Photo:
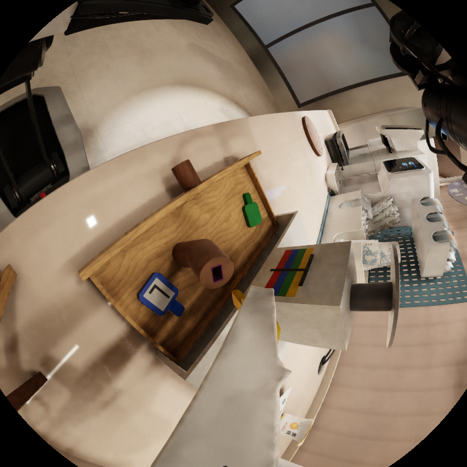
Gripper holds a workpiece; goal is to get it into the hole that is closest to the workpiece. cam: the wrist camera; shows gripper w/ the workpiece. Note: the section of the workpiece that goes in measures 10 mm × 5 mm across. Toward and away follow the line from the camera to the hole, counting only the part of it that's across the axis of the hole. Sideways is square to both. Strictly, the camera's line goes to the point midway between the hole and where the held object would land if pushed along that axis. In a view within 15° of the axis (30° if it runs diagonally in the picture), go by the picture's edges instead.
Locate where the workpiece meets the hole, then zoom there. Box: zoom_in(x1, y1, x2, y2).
zoom_in(170, 240, 270, 340)
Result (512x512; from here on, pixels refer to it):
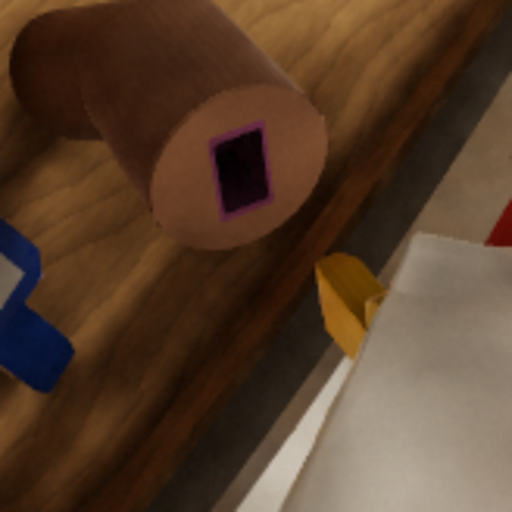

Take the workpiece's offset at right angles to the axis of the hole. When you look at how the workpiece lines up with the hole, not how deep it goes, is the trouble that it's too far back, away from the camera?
Yes

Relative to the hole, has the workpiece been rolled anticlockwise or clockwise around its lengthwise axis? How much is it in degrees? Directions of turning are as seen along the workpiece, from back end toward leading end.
anticlockwise, 2°
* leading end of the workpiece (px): (328, 279)
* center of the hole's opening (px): (242, 172)
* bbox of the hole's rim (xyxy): [213, 127, 269, 215]
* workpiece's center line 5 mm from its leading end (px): (351, 305)
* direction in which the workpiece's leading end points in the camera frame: [-0.50, -0.39, 0.78]
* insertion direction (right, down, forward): [-0.50, -0.40, 0.77]
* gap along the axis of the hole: 0.016 m
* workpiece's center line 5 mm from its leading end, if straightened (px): (351, 305)
